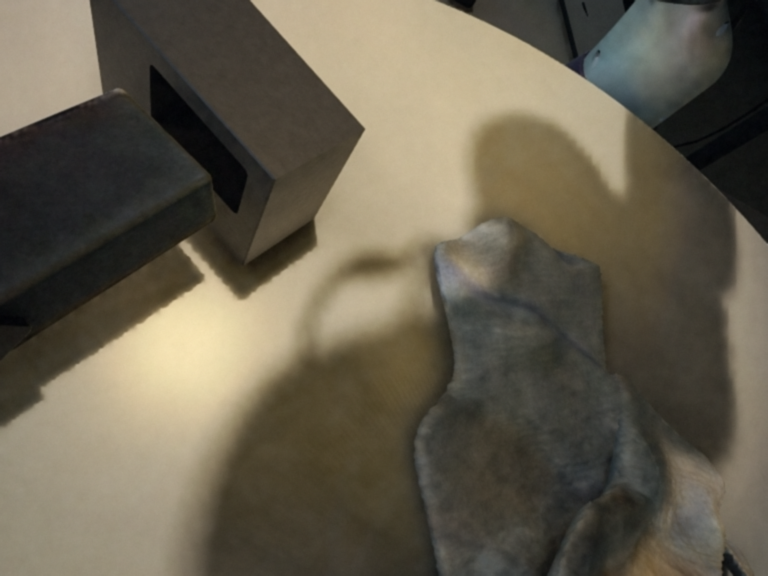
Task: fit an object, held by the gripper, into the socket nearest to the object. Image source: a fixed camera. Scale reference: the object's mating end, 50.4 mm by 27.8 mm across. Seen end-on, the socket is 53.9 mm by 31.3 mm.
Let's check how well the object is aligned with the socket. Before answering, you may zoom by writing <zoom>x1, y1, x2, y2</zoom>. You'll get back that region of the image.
<zoom>0, 0, 430, 430</zoom>
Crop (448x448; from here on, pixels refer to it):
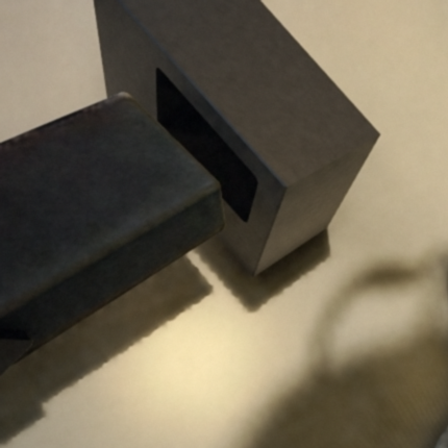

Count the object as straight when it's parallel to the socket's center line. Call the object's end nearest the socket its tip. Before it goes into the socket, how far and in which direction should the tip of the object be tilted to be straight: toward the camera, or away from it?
4° away from the camera

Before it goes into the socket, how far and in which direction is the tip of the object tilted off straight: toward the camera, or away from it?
4° toward the camera

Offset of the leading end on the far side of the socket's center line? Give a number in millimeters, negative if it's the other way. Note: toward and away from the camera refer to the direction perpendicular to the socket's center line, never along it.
0

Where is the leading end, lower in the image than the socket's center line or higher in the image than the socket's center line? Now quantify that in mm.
0 mm

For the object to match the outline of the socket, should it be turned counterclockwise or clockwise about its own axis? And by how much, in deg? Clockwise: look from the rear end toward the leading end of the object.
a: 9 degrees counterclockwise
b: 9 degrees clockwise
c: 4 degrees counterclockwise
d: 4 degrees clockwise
b

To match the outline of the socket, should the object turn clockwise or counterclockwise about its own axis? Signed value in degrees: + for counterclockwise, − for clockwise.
-9

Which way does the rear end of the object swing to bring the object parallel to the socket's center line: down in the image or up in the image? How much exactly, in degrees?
3 degrees up

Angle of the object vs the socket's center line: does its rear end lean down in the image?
yes
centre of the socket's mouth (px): (204, 150)
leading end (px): (180, 161)
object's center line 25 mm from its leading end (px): (115, 195)
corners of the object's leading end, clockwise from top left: (126, 87), (223, 181), (229, 227), (143, 144)
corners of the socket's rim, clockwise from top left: (155, 64), (259, 179), (246, 224), (157, 125)
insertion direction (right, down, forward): [0.62, -0.56, 0.55]
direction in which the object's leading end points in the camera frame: [0.65, -0.60, 0.47]
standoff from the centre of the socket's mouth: 10 mm
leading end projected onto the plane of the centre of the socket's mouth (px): (204, 150)
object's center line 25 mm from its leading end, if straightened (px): (114, 190)
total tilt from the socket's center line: 5 degrees
